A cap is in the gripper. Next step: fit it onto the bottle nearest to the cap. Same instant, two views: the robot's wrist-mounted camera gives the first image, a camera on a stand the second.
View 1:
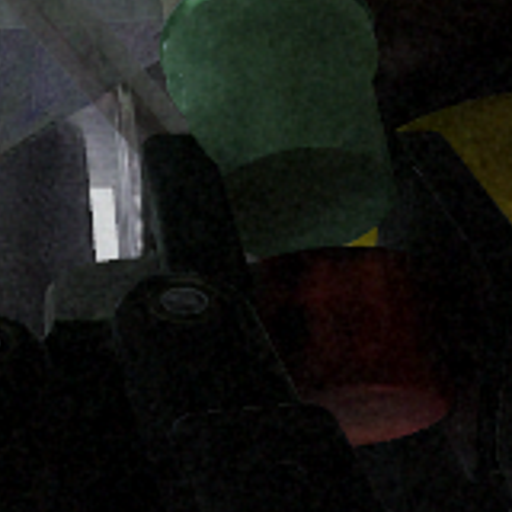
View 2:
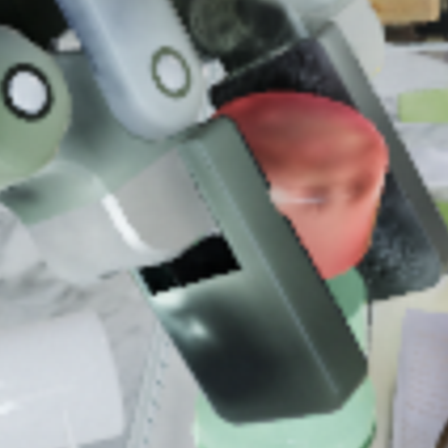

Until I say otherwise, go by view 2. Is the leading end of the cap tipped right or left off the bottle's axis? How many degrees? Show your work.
Leading end at [281, 224]
10 mm back along its center line: [290, 158]
If it were straight, that would be at [279, 155]
The difference has a component of 11.3 px right
At about 8.1 px/mm, that's 11.3 / 8.1 = 1.4 mm
Its back end leans asin(1.4 / 10) = 8° that way, so its leading end points left
Final answer: 8° left

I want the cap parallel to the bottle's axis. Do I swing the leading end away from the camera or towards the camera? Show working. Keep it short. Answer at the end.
If it were straight, the cap would be seen about 58° from end-on
It's seen about 53° from end-on
Its back end leans 58 - 53 = 5° towards the camera, so its leading end points away from the camera
Final answer: Towards
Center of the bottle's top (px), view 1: [299, 205]
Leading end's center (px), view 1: [318, 288]
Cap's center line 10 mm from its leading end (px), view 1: [334, 385]
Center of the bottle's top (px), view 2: [284, 291]
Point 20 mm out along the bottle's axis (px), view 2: [279, 158]
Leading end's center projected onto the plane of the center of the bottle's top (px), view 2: [283, 290]
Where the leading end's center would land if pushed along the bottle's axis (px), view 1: [301, 204]
